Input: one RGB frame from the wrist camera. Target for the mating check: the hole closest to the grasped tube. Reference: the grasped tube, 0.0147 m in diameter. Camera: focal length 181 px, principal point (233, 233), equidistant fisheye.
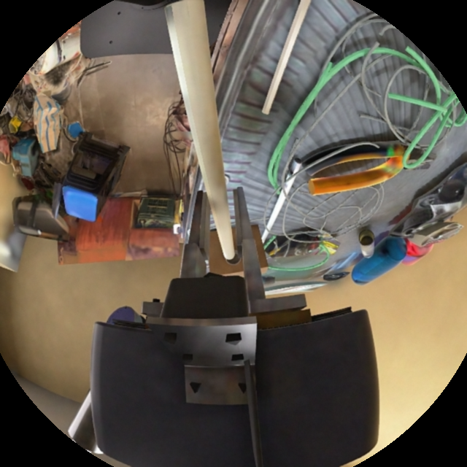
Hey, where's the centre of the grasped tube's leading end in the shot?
(229, 254)
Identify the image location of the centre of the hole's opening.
(233, 257)
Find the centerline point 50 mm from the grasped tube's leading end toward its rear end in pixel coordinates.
(226, 239)
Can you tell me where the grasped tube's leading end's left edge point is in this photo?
(224, 255)
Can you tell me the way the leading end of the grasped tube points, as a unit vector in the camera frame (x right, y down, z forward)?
[0.05, 0.45, 0.89]
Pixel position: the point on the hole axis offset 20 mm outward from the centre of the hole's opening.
(232, 252)
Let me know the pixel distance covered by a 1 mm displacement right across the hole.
0.7
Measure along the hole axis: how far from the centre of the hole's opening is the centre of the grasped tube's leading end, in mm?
Unclear at this size: about 0 to 25 mm. A closer look would help.
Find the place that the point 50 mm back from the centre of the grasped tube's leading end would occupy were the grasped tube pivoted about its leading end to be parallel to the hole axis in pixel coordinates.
(226, 239)
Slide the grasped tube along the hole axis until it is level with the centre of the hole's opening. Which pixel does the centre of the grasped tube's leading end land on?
(229, 255)
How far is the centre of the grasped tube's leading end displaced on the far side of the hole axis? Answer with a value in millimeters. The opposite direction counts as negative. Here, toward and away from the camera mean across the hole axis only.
3.9
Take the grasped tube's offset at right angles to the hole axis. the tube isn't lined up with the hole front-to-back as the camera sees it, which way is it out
back, away from the camera
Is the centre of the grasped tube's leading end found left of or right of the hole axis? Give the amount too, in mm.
Left, 4.8 mm
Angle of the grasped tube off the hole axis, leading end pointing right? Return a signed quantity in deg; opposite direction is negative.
0
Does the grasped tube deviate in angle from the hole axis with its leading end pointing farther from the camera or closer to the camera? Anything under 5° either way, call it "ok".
ok
